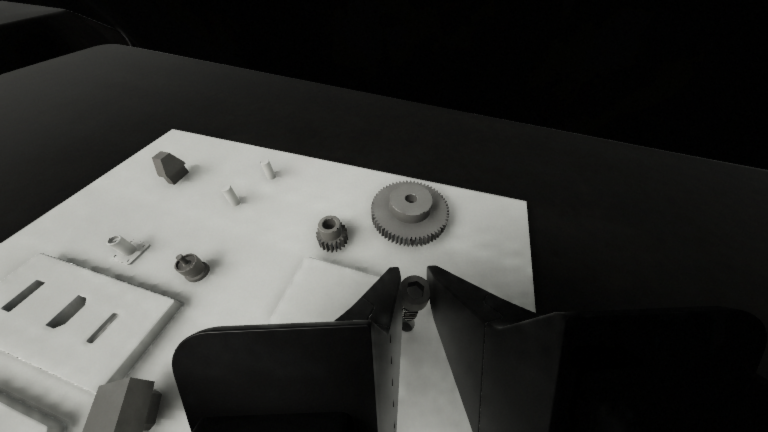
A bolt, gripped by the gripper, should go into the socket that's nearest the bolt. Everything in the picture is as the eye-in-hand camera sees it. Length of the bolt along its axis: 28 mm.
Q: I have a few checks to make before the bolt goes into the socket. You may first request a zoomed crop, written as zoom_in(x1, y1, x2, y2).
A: zoom_in(360, 260, 460, 360)
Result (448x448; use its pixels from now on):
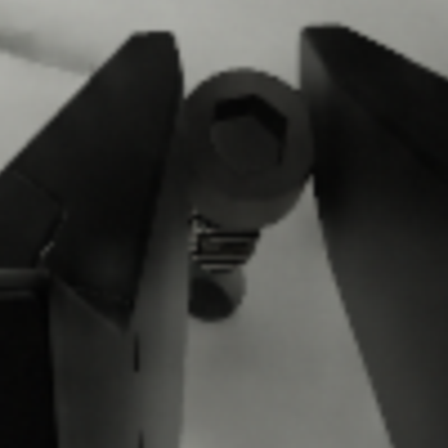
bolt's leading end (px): (219, 234)
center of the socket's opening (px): (209, 282)
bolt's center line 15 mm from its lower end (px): (233, 184)
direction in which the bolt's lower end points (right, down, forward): [-0.01, 0.63, 0.78]
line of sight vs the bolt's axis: 19°
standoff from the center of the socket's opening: 22.4 mm
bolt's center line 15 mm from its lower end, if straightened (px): (232, 183)
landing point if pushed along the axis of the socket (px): (204, 293)
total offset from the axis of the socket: 1.5 mm
